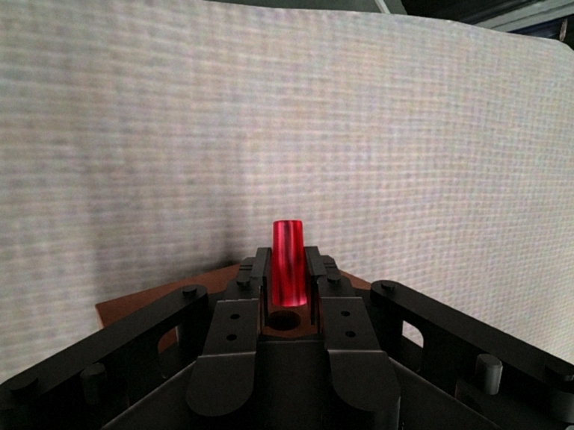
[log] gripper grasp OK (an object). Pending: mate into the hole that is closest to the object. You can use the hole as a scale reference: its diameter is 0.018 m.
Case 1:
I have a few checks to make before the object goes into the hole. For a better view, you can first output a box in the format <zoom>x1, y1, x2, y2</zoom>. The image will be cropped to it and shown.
<zoom>230, 210, 390, 370</zoom>
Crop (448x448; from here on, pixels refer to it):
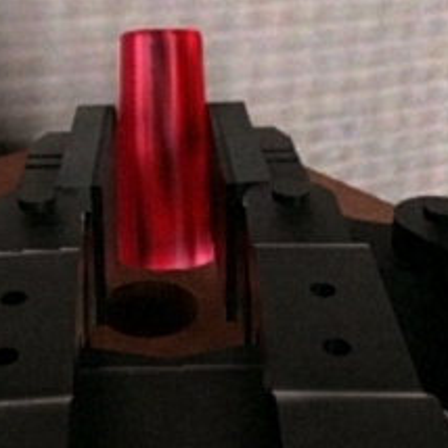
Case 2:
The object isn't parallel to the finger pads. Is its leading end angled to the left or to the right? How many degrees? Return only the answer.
0°
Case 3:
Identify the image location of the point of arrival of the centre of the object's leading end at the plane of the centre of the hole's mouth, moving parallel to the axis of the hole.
[166, 300]
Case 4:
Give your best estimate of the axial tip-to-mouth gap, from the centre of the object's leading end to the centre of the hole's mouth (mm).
9 mm
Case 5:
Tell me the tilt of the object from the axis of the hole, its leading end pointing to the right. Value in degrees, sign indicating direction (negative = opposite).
1
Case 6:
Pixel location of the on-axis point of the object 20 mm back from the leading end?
[163, 146]
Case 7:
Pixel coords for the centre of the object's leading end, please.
[166, 258]
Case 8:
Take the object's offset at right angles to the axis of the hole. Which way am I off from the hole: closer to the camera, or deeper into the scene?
Deeper into the scene.
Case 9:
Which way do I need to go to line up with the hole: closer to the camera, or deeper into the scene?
Closer to the camera.
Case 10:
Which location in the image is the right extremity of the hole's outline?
[199, 307]
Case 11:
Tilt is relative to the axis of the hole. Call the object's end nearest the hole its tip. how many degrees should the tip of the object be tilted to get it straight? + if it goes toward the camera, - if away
-18°
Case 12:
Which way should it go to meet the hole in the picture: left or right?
Left
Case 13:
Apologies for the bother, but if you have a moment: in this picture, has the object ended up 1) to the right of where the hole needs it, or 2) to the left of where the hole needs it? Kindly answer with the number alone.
1
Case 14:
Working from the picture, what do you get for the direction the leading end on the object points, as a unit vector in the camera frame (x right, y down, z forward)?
[0.03, 1.00, -0.06]
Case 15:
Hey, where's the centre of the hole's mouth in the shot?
[148, 307]
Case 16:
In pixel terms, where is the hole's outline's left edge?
[98, 307]
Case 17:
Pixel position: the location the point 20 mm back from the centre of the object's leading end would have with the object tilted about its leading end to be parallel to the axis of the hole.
[166, 155]
